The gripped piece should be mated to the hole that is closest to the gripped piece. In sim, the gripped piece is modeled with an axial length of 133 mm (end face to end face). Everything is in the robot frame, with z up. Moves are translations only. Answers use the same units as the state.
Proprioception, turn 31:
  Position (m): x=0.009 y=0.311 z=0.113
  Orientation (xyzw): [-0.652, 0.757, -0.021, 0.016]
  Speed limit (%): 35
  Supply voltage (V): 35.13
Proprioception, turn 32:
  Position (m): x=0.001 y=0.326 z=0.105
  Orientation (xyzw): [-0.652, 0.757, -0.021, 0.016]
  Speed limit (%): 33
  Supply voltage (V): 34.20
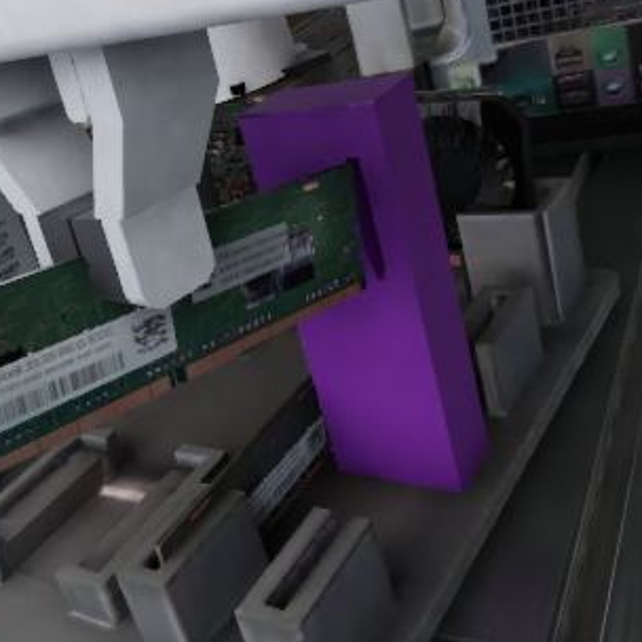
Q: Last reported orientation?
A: [-0.652, 0.757, -0.021, 0.016]
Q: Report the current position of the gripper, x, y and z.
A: x=0.001 y=0.326 z=0.105
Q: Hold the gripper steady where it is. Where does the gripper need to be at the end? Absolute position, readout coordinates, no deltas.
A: x=0.001 y=0.326 z=0.105
